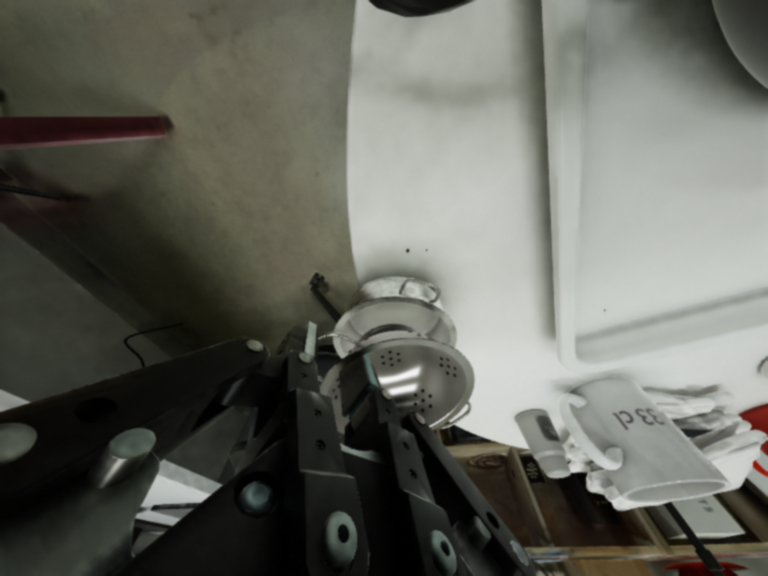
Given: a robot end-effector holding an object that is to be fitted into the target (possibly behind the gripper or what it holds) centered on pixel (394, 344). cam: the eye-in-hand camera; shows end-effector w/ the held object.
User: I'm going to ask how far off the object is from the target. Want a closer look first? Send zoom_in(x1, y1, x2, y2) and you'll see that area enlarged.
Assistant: zoom_in(290, 240, 490, 440)
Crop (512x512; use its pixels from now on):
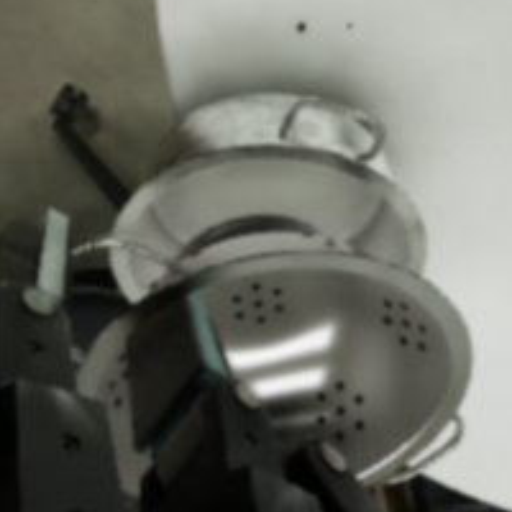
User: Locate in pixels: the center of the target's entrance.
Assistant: (267, 266)
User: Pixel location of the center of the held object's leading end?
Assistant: (255, 286)
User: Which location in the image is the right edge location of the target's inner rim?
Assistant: (410, 265)
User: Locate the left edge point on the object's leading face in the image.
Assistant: (163, 297)
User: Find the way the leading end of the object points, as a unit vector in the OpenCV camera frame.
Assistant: [-0.12, -0.49, 0.87]
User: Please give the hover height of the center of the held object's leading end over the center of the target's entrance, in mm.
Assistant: 7.6 mm
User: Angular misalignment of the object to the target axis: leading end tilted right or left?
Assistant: Left
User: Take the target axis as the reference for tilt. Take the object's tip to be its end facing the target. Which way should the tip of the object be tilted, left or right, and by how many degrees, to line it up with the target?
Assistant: Right, 8 degrees
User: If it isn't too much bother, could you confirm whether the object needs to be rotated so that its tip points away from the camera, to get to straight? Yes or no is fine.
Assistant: No
